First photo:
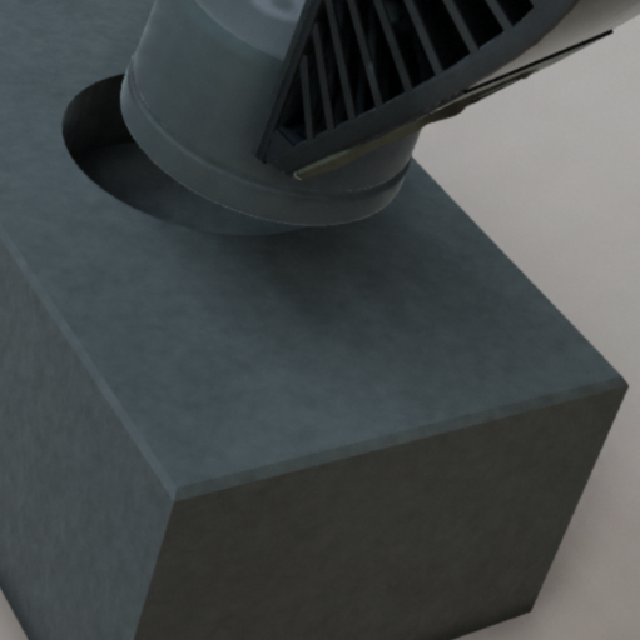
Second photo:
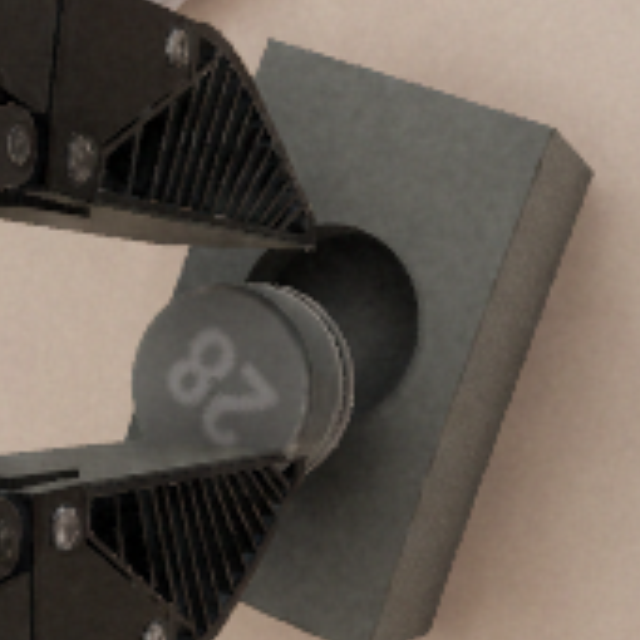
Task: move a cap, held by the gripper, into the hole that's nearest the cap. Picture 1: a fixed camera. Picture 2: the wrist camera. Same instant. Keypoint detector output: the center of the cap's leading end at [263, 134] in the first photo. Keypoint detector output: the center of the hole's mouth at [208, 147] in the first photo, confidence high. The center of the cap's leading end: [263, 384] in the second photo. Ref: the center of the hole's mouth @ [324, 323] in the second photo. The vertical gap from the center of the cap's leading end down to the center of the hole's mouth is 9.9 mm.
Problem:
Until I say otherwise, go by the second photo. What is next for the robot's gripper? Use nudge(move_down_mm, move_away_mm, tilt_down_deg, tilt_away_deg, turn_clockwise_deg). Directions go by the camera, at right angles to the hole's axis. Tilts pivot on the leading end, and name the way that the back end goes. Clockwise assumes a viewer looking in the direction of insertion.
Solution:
nudge(-11.1, -4.1, -4, 2, 0)
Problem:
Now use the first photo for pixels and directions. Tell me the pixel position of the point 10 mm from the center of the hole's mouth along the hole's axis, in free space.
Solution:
[229, 72]
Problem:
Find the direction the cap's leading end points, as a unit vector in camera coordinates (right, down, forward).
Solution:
[-0.37, 0.81, 0.46]
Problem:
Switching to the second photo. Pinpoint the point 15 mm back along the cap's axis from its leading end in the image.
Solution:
[222, 386]
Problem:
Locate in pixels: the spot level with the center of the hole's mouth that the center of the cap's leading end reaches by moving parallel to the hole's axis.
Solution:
[288, 387]
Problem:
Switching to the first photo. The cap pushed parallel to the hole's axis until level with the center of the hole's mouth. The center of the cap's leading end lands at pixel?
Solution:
[241, 210]
